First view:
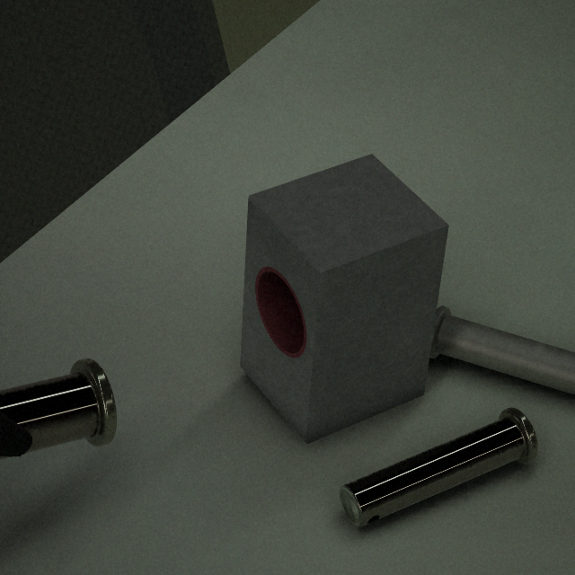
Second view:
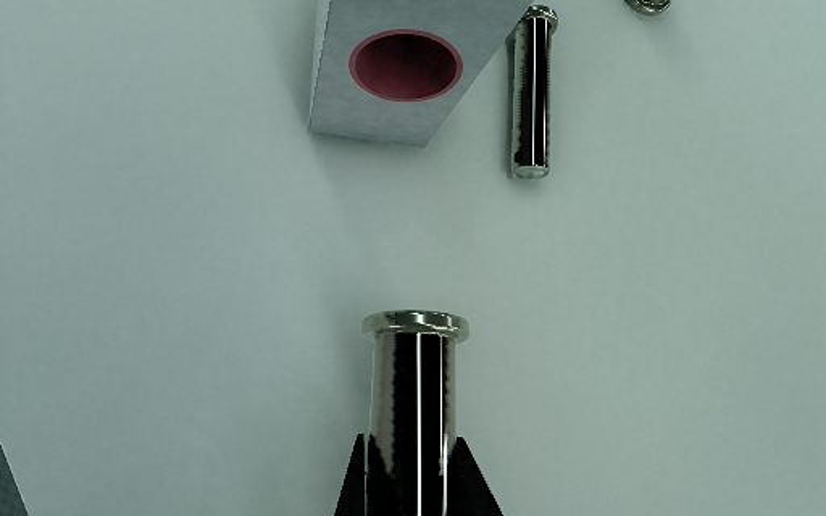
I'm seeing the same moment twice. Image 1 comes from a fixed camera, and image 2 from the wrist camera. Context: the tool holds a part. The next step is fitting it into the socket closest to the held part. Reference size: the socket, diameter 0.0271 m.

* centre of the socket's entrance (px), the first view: (280, 312)
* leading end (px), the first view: (99, 400)
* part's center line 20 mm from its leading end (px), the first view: (36, 416)
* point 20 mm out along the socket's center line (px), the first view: (225, 333)
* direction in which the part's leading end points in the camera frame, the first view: [0.86, -0.19, 0.47]
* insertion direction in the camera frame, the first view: [0.84, -0.31, 0.43]
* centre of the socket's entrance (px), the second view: (405, 70)
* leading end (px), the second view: (415, 321)
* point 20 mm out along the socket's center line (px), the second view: (404, 138)
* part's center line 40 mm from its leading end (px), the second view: (410, 506)
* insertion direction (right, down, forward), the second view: [0.01, -0.98, 0.22]
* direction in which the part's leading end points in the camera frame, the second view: [0.03, -0.94, 0.34]
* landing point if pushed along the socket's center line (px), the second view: (417, 80)
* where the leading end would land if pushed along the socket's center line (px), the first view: (287, 328)

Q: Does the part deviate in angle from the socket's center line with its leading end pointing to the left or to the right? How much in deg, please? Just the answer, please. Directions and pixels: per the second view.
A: right, 1°

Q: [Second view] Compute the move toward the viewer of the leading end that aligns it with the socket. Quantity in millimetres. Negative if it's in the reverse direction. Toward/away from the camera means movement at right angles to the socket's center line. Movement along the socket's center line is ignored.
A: 4.5

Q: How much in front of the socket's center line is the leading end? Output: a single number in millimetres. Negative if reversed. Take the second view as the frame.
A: -4.5

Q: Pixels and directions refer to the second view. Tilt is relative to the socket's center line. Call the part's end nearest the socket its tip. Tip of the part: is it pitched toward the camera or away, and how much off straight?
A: Away, 7°

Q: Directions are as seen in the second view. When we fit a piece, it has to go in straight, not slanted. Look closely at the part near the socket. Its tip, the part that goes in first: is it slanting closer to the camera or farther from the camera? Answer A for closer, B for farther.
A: B
